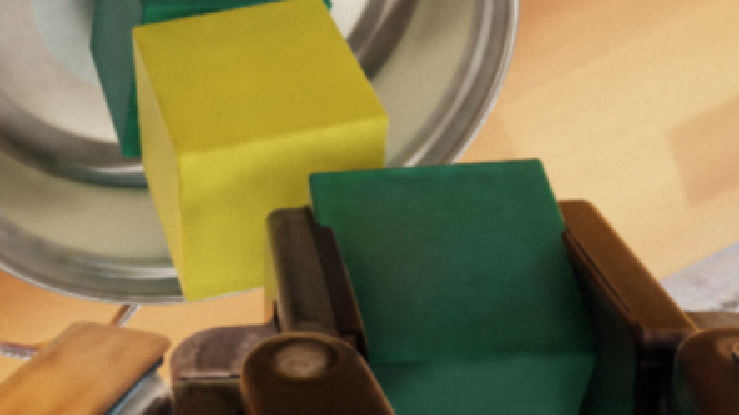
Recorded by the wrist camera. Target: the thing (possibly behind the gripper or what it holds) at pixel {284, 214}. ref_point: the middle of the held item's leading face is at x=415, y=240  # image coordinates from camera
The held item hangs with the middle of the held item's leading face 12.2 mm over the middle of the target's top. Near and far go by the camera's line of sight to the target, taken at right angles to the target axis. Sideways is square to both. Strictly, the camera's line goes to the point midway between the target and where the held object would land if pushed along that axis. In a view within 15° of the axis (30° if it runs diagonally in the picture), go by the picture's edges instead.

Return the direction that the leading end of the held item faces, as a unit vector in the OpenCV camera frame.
[-0.04, -0.65, 0.76]
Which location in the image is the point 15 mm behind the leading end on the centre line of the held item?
x=438, y=333
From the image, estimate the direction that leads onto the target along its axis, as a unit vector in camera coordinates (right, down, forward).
[-0.22, -0.60, 0.77]
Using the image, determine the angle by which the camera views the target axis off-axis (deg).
48°
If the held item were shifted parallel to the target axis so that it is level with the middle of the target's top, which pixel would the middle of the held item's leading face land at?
x=382, y=177
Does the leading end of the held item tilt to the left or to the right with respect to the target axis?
right
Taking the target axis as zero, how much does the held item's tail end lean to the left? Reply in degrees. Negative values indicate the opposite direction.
11
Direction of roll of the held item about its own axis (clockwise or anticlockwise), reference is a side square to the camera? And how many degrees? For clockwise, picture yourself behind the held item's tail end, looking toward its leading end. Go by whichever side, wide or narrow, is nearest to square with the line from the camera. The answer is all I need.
clockwise, 13°
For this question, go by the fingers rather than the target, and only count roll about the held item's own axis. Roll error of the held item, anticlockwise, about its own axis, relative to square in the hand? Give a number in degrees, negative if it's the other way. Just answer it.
2
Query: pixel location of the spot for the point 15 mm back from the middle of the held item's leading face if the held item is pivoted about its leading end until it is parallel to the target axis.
x=460, y=327
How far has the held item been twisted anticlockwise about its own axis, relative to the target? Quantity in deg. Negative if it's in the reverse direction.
0
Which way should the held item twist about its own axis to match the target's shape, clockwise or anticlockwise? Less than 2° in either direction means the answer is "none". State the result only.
none
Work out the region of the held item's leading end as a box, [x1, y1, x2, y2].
[302, 155, 541, 317]
